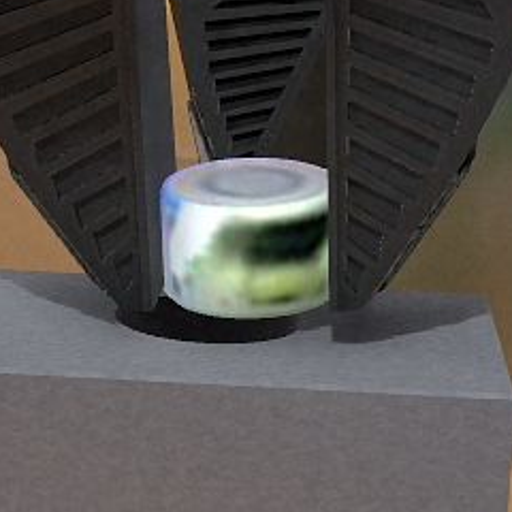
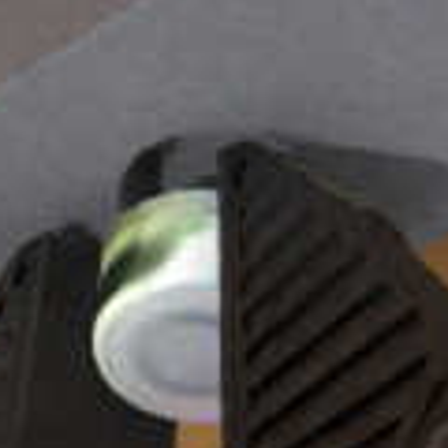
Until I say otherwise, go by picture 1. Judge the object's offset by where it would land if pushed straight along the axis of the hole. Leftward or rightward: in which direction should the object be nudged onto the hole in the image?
Leftward
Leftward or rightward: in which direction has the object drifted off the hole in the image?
Rightward
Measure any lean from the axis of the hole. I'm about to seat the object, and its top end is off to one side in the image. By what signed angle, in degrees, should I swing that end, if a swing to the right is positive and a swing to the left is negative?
5°
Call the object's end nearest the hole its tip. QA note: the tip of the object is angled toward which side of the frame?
Right
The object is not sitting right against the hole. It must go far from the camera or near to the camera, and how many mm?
Near to the camera, by 3.6 mm.
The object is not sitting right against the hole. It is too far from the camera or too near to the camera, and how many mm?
Too far from the camera, by 3.6 mm.
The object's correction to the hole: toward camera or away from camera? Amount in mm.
Toward camera, 3.6 mm.
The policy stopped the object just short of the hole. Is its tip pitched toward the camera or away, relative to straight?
Its tip is pitched away from the camera.
